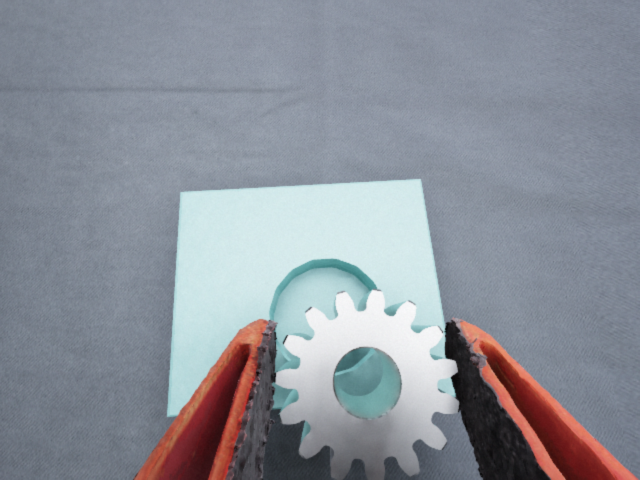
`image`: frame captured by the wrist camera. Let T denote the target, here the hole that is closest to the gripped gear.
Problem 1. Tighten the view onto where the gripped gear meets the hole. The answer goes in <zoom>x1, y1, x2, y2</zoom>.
<zoom>140, 120, 500, 480</zoom>
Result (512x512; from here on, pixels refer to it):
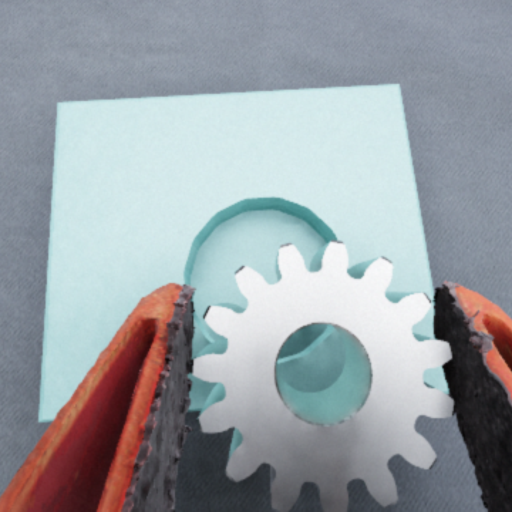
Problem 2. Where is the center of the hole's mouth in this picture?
(266, 276)
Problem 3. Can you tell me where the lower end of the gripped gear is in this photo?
(309, 353)
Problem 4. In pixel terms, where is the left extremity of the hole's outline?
(183, 276)
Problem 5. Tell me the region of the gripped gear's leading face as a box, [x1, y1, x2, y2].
[208, 252, 411, 466]
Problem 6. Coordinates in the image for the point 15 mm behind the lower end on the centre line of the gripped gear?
(316, 363)
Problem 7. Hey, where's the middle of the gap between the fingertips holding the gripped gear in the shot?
(312, 312)
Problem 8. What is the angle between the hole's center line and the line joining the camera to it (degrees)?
6 degrees
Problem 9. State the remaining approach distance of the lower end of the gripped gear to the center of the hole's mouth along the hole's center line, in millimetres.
Hard to tell when looking along the axis: roughly 12 to 27 mm. A look from the side would settle it.
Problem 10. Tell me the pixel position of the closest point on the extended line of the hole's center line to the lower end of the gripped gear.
(269, 265)
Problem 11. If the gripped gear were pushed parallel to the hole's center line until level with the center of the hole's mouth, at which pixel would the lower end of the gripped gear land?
(299, 350)
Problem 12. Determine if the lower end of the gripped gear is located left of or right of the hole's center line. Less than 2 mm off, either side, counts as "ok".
Right
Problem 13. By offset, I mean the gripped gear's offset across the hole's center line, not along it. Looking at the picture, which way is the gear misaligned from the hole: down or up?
Down
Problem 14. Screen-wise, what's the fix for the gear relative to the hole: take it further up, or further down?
Take it further up on the screen.
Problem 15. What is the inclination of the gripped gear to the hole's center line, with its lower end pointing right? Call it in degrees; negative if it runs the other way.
1
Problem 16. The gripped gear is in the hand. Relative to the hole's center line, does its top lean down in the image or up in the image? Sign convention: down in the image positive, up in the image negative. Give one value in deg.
4
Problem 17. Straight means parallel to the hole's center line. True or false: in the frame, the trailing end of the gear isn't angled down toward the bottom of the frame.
False
